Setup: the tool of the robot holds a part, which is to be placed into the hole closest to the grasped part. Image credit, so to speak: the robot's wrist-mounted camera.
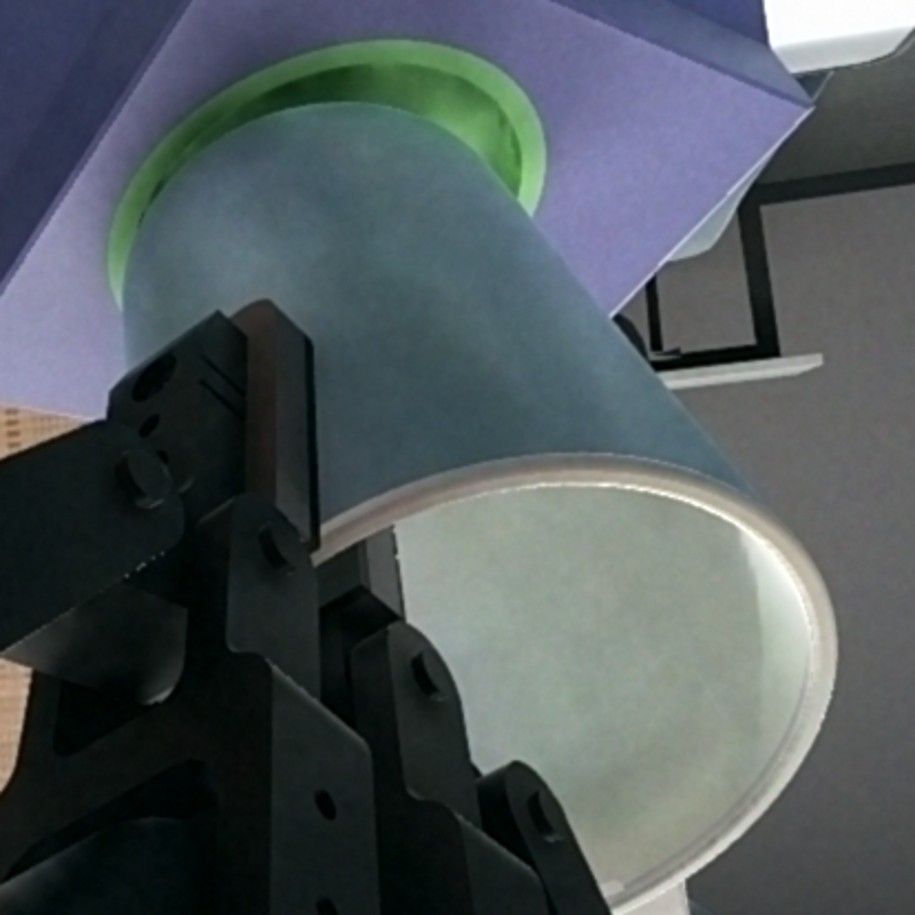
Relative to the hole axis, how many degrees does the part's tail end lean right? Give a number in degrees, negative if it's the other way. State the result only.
-1
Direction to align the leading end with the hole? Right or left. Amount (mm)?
Right, 5.2 mm
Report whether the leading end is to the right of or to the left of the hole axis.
Left
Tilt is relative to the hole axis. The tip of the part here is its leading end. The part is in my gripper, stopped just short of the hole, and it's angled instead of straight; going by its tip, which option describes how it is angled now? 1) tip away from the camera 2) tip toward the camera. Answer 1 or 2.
1
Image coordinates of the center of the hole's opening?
(331, 225)
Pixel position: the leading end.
(321, 281)
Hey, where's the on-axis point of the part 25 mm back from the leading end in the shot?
(354, 367)
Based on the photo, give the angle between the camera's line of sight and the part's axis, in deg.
33°
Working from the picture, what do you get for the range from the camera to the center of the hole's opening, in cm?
26.2 cm
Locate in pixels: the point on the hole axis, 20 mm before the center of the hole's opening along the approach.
(370, 311)
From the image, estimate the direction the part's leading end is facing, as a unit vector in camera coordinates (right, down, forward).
[-0.16, -0.54, 0.82]
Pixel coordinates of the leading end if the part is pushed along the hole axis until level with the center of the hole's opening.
(302, 237)
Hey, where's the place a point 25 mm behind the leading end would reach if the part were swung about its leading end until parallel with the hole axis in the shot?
(370, 397)
